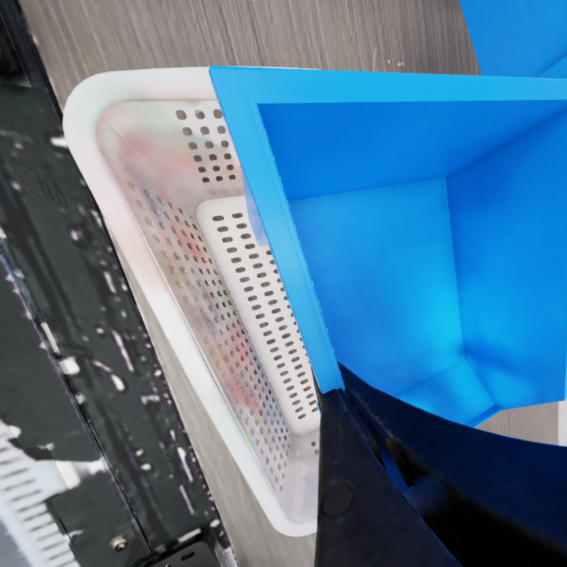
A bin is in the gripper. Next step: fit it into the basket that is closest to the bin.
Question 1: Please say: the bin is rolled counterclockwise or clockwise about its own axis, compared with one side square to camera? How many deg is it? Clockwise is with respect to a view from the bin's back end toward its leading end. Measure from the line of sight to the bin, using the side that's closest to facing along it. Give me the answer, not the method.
counterclockwise, 30°
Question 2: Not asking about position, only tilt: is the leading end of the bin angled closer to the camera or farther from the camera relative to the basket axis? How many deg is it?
farther, 1°
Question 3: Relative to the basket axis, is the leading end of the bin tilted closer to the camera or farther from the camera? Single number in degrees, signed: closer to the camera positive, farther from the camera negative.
-1
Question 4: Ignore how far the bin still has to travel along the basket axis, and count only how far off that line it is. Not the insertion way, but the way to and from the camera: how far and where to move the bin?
15.9 mm closer to the camera
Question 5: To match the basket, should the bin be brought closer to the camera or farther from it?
Closer
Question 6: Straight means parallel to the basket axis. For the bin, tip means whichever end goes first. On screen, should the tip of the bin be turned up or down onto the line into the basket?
down
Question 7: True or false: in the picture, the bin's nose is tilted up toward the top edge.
True
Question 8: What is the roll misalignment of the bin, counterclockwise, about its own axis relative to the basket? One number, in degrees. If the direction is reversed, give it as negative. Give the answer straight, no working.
-1
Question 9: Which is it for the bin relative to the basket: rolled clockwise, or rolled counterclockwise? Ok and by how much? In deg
clockwise, 1°
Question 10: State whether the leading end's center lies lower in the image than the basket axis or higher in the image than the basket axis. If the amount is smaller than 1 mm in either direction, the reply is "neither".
higher
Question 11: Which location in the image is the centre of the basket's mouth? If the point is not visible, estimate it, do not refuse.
(363, 313)
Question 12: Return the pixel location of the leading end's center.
(388, 302)
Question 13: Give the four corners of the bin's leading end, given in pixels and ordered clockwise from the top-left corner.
(243, 205), (451, 174), (469, 357), (325, 429)
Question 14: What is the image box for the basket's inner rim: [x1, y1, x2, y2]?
[59, 95, 484, 538]
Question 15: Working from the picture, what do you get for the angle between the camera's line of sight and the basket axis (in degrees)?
25°
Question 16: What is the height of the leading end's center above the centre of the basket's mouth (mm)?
13.0 mm
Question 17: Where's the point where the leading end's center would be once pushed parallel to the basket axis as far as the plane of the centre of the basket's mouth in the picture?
(381, 302)
